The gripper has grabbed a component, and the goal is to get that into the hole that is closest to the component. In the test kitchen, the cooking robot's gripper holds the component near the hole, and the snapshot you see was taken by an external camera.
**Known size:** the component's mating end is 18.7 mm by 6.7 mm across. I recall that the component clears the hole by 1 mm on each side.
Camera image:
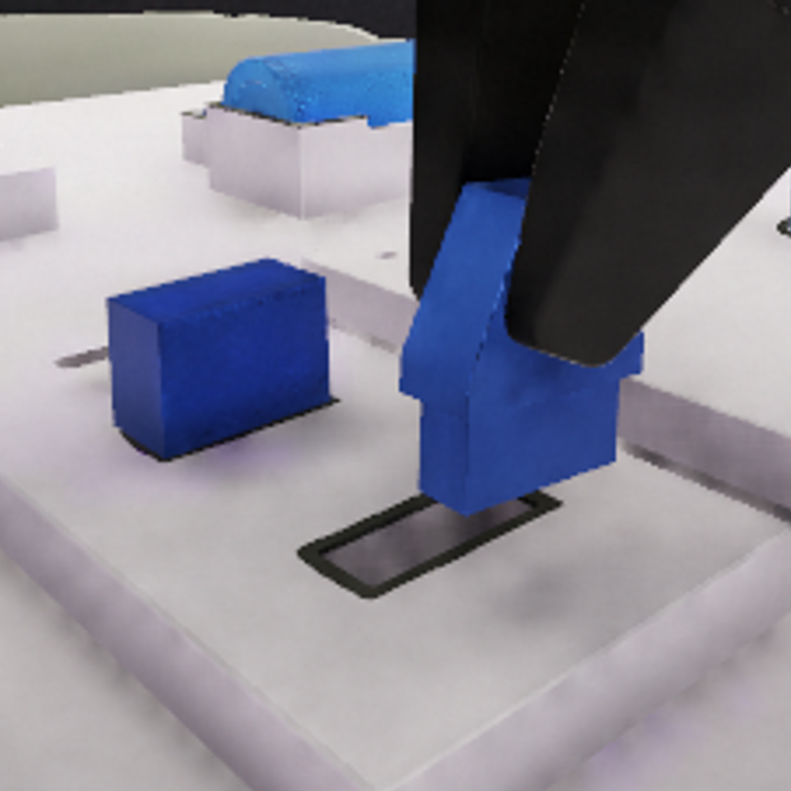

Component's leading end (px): (519, 475)
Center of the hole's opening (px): (432, 527)
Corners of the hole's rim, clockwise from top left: (314, 551), (483, 475), (542, 504), (371, 589)
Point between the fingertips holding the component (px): (519, 342)
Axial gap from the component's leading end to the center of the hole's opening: 7.6 mm
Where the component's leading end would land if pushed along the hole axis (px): (520, 553)

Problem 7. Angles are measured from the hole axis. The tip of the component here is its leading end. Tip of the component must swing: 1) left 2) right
2

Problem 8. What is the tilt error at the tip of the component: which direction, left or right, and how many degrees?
Left, 3.1°

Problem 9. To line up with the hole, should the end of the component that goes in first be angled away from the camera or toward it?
away

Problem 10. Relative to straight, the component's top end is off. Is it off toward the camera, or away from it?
away

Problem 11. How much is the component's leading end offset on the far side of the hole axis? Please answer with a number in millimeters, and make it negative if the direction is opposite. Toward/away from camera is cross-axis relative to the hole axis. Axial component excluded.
-5.2

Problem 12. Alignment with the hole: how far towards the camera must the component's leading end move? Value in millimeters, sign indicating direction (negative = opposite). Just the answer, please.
-5.2

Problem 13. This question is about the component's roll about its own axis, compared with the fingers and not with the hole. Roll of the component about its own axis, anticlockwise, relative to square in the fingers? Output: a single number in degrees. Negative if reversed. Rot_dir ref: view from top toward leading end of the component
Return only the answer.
0.0
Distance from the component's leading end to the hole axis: 9.6 mm
